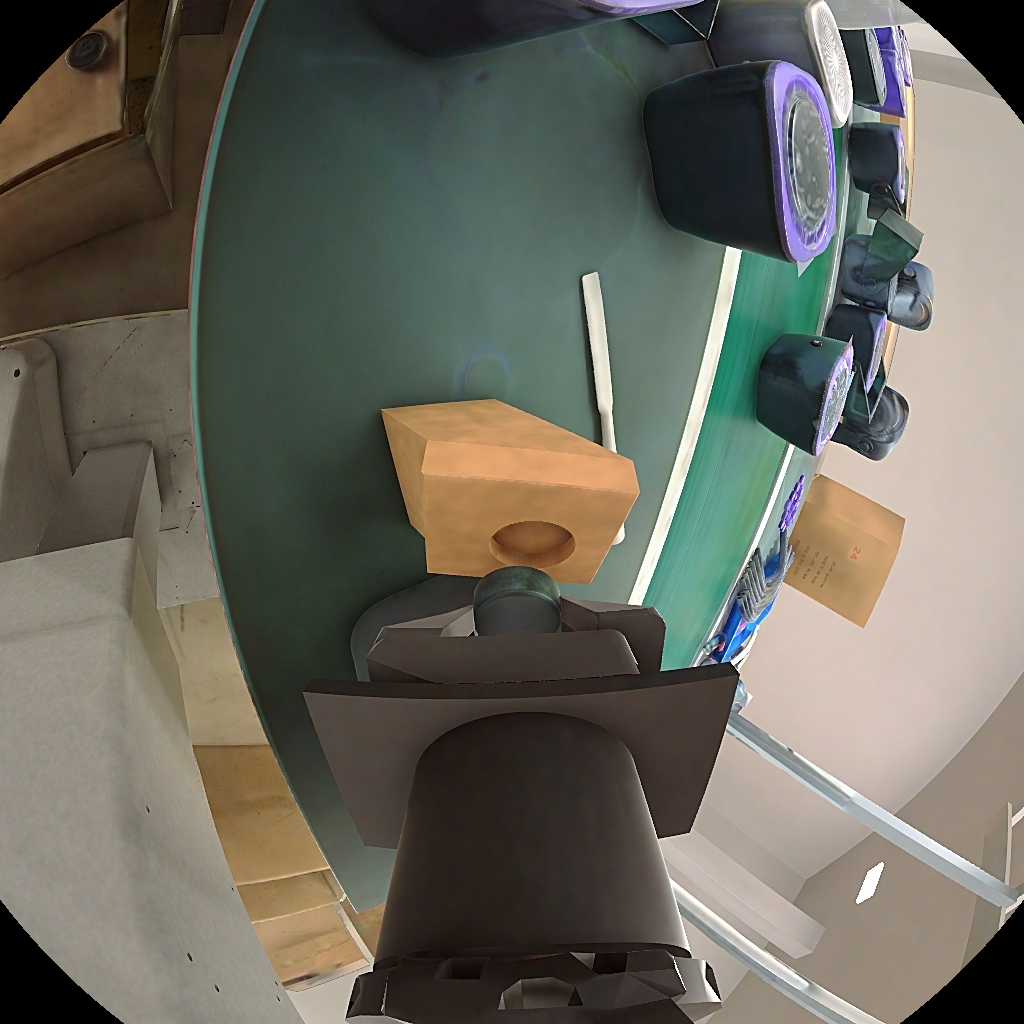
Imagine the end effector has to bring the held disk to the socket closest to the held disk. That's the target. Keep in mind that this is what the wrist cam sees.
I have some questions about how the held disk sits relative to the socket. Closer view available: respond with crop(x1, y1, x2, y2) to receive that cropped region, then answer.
crop(430, 490, 610, 670)
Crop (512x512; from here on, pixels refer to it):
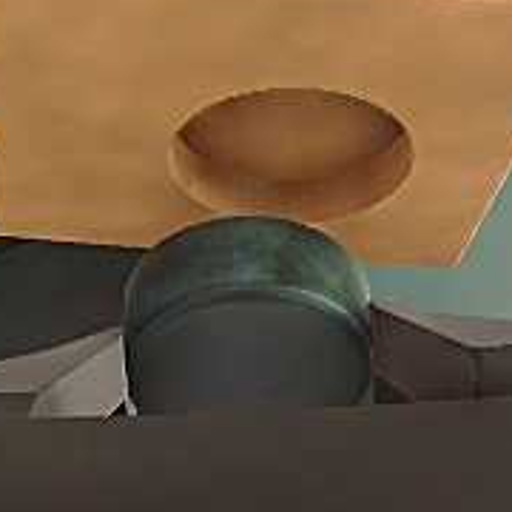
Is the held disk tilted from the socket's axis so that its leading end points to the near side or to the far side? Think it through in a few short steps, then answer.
If it were straight, the held disk would be seen about 63° from end-on
It's seen about 47° from end-on
Its tail end leans 63 - 47 = 16° to the near side, so its leading end points to the far side
Answer: far side
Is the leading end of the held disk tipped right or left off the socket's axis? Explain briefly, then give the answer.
Leading end at (246, 303)
10 mm back along its center line: (248, 351)
If it were straight, that would be at (246, 361)
The difference has a component of 2.0 px right
At about 6.56 px/mm, that's 2.0 / 6.56 = 0.3 mm
Its tail end leans asin(0.3 / 10) = 2° that way, so its leading end points left
Answer: left
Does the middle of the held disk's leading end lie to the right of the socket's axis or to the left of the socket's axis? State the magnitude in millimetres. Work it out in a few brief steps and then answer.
Leading end at (246, 303), socket at (291, 161)
Gap along the axis ≈ 23.0 mm
Pushed straight in, it lands at (247, 180)
Its miss has a component of 43.5 px left
Scale that way ≈ 6.06 px/mm
Offset = 43.5 / 6.06 = 7.2 mm
Answer: left, 7.2 mm
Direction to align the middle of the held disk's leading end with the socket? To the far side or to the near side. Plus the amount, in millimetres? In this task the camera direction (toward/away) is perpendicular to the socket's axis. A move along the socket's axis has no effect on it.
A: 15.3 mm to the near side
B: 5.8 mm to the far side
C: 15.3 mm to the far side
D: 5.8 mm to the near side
D
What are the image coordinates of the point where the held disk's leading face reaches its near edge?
(243, 214)
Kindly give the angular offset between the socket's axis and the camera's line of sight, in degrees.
57°
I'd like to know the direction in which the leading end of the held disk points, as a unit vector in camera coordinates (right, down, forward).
[-0.01, -0.58, 0.81]
